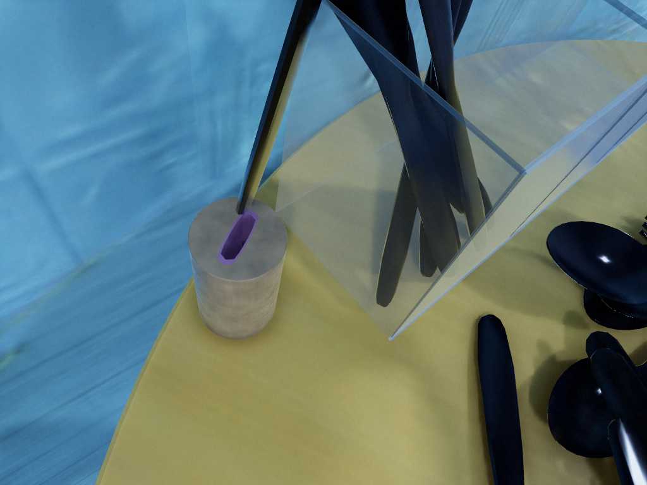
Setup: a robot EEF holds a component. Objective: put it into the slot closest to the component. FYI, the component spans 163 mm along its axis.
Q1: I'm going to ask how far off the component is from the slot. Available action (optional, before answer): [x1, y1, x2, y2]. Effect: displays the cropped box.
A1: [100, 50, 370, 320]
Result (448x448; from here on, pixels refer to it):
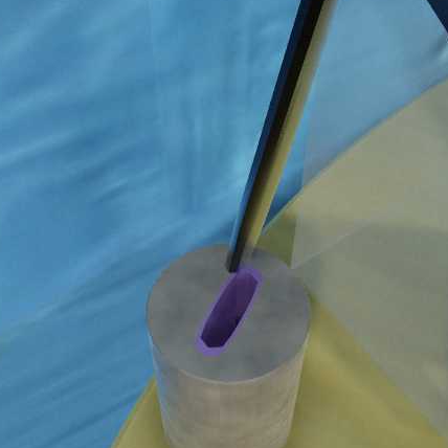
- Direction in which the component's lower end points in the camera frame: [-0.30, 0.43, 0.85]
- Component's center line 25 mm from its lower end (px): (267,172)
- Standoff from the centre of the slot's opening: 7.7 mm
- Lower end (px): (239,260)
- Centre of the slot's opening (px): (229,309)

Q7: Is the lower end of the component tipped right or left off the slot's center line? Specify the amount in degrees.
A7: 8° left

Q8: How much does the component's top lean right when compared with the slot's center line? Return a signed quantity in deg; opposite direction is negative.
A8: 8
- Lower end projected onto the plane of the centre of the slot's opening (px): (238,285)

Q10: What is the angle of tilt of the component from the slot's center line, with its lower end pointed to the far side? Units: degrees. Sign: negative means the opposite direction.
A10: 3

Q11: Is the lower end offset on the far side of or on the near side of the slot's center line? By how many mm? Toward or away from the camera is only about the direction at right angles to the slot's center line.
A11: 4.9 mm to the far side
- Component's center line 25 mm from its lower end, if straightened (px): (242,162)
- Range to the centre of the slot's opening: 14.3 cm
